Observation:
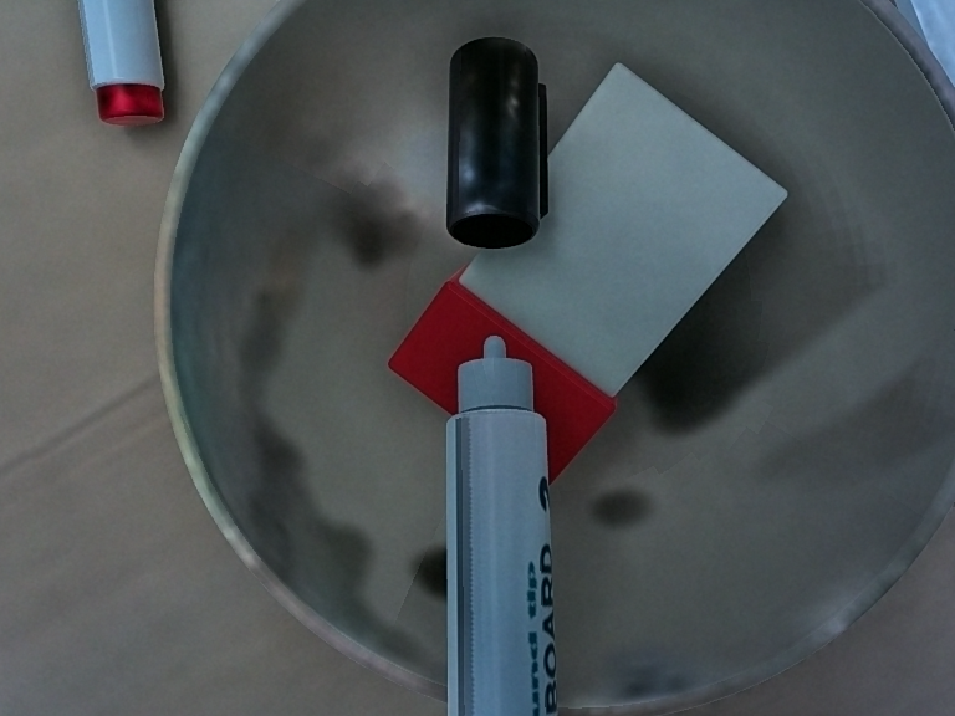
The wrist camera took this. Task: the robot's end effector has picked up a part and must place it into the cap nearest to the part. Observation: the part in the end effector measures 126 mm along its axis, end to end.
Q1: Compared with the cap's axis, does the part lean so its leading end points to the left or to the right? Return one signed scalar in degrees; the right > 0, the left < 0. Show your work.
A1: Leading end at [494, 336]
50 mm back along its center line: [502, 680]
If it were straight, that would be at [492, 679]
The difference has a component of 9.4 px to the right
At about 7.21 px/mm, that's 9.4 / 7.21 = 1.3 mm
Its tail end leans asin(1.3 / 50) = 1° that way, so its leading end points to the left
Answer: -1

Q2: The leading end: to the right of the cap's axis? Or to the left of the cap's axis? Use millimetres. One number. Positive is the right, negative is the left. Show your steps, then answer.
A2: Leading end at [494, 336], cap at [493, 232]
Gap along the axis ≈ 16.6 mm
Pushed straight in, it lands at [494, 236]
Its miss has a component of 1.8 px to the right
Scale that way ≈ 6.27 px/mm
Offset = 1.8 / 6.27 = 0.3 mm
Answer: 0.3

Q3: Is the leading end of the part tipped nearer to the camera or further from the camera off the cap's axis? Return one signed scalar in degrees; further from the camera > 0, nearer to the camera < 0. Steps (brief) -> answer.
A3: If it were straight, the part would be seen about 73° from end-on
It's seen about 72° from end-on
Its tail end leans 73 - 72 = 1° nearer to the camera, so its leading end points further from the camera
Answer: 1

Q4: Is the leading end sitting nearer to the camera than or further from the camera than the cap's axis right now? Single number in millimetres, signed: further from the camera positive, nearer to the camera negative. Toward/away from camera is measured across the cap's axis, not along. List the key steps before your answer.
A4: Leading end at [494, 336], cap at [493, 232]
Gap along the axis ≈ 16.6 mm
Pushed straight in, it lands at [494, 236]
Its miss has a component of 4.5 px further from the camera
Scale that way ≈ 2.55 px/mm
Offset = 4.5 / 2.55 = 1.8 mm
Answer: 1.8
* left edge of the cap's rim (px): [452, 232]
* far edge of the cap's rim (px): [492, 248]
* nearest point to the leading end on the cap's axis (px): [492, 332]
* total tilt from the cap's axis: 2 degrees
